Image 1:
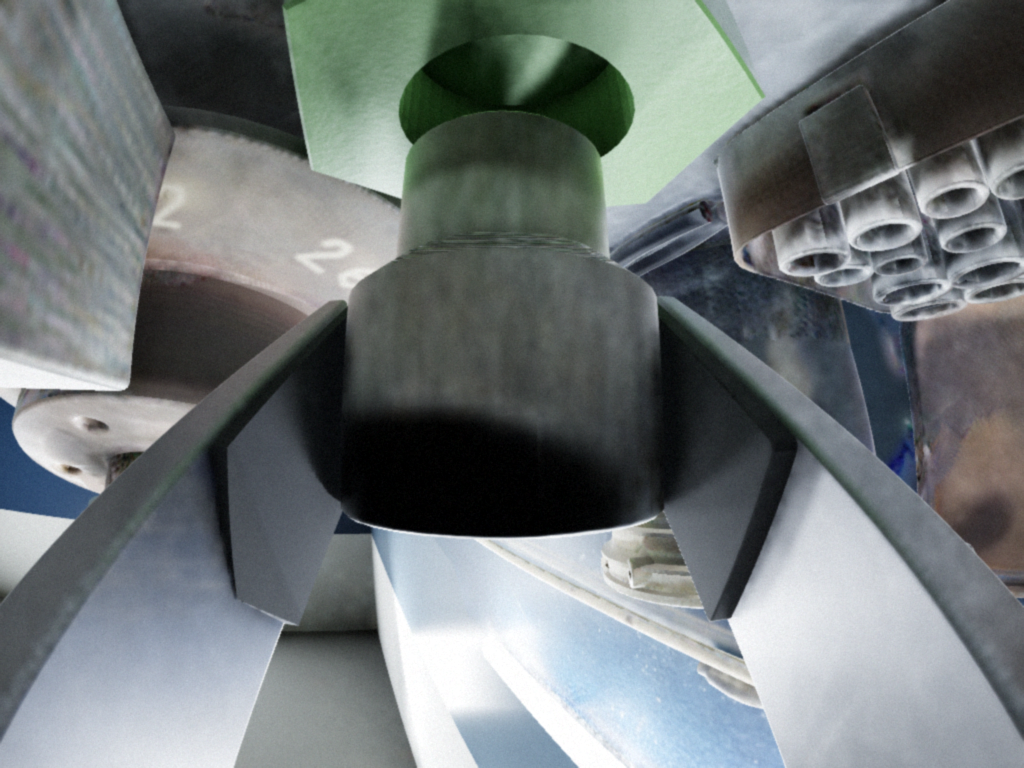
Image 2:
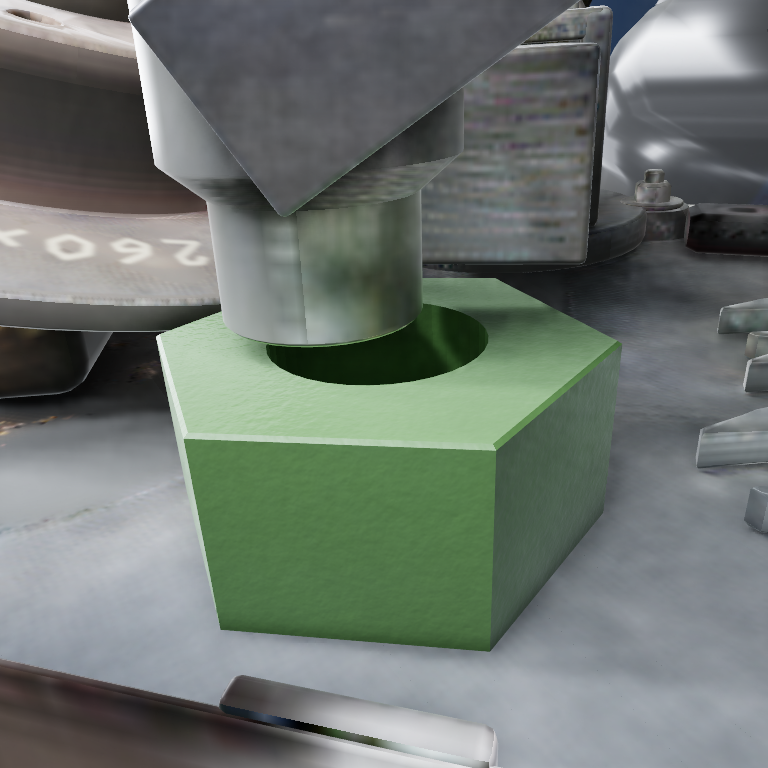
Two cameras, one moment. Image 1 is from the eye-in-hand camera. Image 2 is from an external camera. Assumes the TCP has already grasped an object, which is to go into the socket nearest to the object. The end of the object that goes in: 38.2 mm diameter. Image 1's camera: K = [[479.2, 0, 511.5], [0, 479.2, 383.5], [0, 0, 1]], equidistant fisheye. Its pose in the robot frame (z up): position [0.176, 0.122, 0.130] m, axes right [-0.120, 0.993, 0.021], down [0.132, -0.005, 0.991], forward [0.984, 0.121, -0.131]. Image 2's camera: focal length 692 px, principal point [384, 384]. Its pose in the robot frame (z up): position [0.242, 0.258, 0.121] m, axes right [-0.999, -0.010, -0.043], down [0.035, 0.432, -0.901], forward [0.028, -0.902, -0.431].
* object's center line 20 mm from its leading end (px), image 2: [316, 208]
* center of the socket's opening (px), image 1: [517, 119]
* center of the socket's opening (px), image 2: [377, 337]
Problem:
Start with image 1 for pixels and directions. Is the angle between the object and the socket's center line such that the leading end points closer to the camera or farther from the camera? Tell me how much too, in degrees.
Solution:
0 deg
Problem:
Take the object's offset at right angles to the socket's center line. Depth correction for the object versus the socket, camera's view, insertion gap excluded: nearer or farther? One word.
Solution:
nearer
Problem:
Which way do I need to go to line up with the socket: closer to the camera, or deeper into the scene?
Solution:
Closer to the camera.
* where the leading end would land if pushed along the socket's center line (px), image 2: [326, 336]
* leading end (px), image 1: [503, 169]
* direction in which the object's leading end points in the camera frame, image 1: [0.00, -0.99, 0.14]
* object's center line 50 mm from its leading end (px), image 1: [502, 428]
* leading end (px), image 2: [324, 312]
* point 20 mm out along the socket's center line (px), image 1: [520, 212]
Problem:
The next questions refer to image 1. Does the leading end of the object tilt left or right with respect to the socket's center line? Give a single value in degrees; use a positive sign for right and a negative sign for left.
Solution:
1
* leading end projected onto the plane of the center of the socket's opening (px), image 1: [503, 149]
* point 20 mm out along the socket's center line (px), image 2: [371, 235]
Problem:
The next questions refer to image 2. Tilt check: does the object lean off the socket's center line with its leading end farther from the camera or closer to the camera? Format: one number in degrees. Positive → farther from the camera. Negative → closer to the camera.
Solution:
-1
